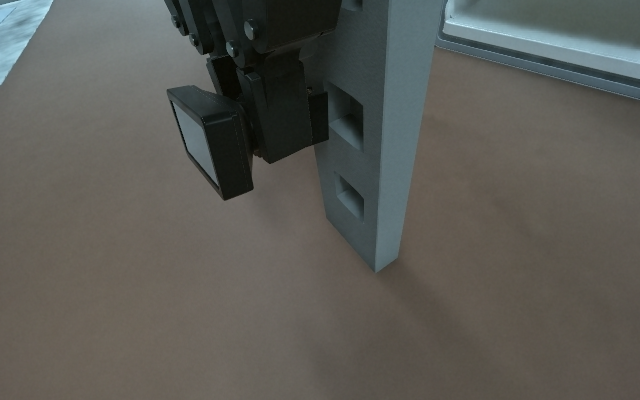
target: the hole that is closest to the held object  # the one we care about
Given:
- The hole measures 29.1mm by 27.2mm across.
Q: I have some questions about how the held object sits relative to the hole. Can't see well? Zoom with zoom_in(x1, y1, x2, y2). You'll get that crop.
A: zoom_in(160, 0, 420, 260)
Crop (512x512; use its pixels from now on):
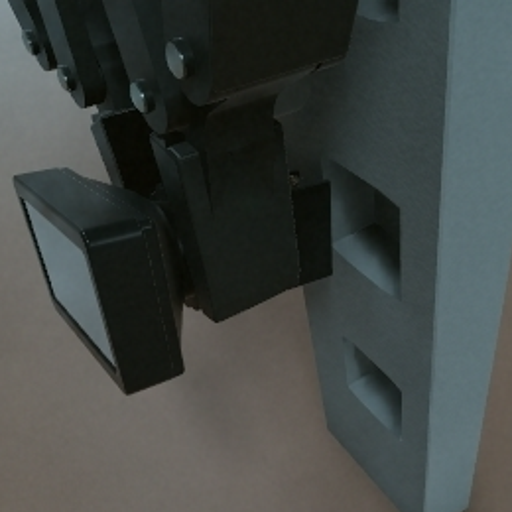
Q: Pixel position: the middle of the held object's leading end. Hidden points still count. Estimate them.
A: [300, 216]
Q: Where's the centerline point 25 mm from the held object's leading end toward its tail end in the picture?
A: [211, 240]
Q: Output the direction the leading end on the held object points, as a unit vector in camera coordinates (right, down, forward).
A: [0.81, -0.36, 0.46]
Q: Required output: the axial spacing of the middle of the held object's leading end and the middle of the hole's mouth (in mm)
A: 5.7 mm
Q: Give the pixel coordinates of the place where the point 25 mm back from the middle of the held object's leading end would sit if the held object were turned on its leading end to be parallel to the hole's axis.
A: [213, 259]
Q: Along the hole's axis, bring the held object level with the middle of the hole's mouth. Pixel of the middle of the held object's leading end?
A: [319, 207]
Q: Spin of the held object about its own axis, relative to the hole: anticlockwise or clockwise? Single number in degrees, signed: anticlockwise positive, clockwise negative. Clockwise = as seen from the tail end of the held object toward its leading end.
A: 11
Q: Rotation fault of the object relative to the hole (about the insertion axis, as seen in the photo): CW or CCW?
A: CCW
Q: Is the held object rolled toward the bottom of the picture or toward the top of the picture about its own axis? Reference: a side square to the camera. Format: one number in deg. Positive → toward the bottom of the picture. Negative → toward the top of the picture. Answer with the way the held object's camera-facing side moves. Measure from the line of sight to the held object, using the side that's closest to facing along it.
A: 21
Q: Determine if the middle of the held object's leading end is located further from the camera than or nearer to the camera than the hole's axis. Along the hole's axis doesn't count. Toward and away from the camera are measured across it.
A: Further
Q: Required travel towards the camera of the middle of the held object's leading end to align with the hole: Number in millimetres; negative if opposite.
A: 16.1
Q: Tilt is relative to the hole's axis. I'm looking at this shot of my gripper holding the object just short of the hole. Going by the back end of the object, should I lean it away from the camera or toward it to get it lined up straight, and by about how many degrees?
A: Away from the camera, 10°
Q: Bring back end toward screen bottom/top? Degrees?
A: Toward screen bottom, 9°
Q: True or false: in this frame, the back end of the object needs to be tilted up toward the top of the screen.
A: False
